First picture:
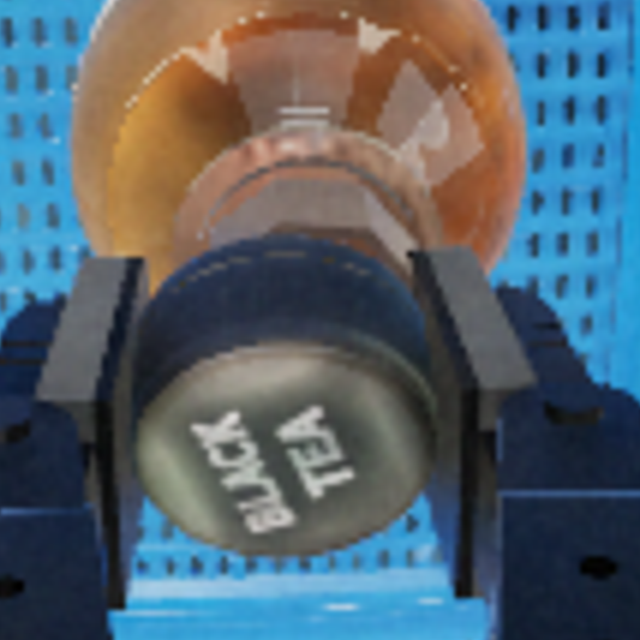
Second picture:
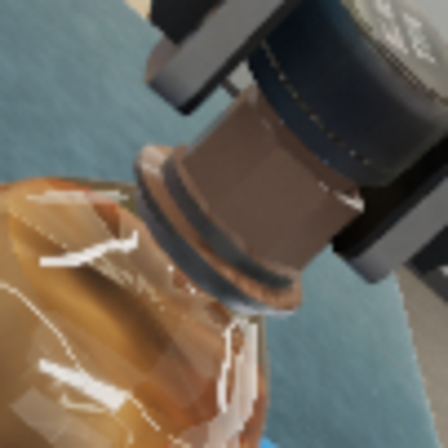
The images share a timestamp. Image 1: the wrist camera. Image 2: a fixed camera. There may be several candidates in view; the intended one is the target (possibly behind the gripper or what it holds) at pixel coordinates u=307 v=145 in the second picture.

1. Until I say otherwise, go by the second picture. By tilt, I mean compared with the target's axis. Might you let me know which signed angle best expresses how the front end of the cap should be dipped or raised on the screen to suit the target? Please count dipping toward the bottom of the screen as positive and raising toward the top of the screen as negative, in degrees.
+2.9°
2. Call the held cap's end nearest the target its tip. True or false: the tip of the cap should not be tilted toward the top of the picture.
True
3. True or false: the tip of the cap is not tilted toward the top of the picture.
False
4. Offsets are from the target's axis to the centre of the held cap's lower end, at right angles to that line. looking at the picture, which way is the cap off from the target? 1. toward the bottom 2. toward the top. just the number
2
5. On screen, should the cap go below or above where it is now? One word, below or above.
below
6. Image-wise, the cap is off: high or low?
High
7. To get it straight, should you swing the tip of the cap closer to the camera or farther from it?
closer
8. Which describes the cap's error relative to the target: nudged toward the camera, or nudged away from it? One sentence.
It's nudged toward the camera.
